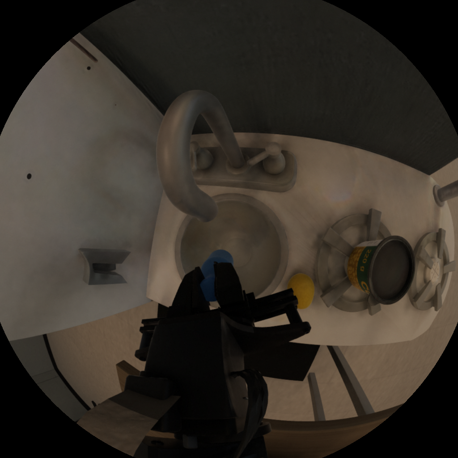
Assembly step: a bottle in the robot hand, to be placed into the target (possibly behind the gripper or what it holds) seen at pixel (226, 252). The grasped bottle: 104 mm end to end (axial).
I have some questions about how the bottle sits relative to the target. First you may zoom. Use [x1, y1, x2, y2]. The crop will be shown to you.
[110, 140, 350, 380]
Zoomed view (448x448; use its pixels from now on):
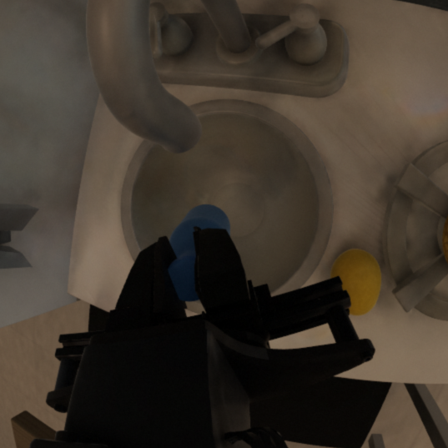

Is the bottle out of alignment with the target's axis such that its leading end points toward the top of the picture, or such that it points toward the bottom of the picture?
Up

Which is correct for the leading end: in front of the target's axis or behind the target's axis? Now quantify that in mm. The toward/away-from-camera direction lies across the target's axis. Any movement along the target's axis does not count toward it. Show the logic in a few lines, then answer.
Leading end at (206, 227), target at (216, 209)
Gap along the axis ≈ 7.1 mm
Pushed straight in, it lands at (209, 226)
Its miss has a component of 10.1 px away from the viewer
Scale that way ≈ 1.36 px/mm
Offset = 10.1 / 1.36 = 7.4 mm
Answer: Behind, 7.4 mm

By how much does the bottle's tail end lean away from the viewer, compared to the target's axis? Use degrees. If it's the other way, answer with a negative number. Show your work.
Leading end at (206, 227)
50 mm back along its center line: (200, 245)
If it were straight, that would be at (178, 234)
The difference has a component of 18.5 px toward the viewer
At about 1.74 px/mm, that's 18.5 / 1.74 = 10.6 mm
Its tail end leans asin(10.6 / 50) = 12° that way, so its leading end points away from the viewer
Answer: -12
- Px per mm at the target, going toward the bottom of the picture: 1.4
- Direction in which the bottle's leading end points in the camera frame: [0.02, 0.00, 1.00]
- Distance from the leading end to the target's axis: 13.4 mm
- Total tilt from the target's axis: 15°
